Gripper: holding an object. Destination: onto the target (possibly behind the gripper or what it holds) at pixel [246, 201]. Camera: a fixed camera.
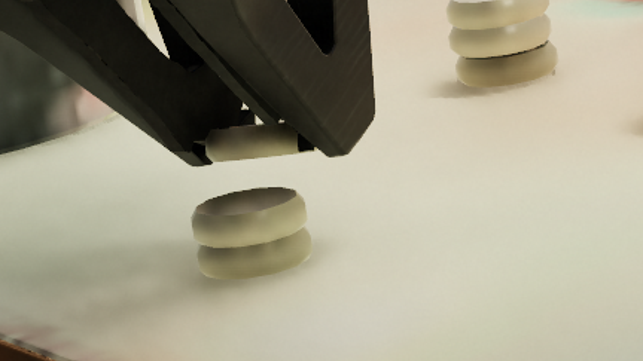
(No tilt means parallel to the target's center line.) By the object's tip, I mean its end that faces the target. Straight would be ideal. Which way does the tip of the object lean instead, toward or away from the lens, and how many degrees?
Toward the lens, 11°

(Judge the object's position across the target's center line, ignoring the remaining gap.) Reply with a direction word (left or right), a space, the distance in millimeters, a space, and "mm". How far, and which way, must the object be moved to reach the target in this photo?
left 3.7 mm

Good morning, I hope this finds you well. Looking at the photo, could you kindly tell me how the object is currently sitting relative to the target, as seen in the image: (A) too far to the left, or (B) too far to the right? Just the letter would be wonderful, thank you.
B

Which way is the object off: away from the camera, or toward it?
away

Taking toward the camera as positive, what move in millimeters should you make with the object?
6.4 mm

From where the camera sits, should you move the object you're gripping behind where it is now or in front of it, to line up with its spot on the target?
In front

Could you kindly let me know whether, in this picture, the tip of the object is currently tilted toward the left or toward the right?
The tip is tilted toward the left.

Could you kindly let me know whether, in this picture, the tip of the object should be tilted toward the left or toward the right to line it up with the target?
The tip should be tilted toward the right.
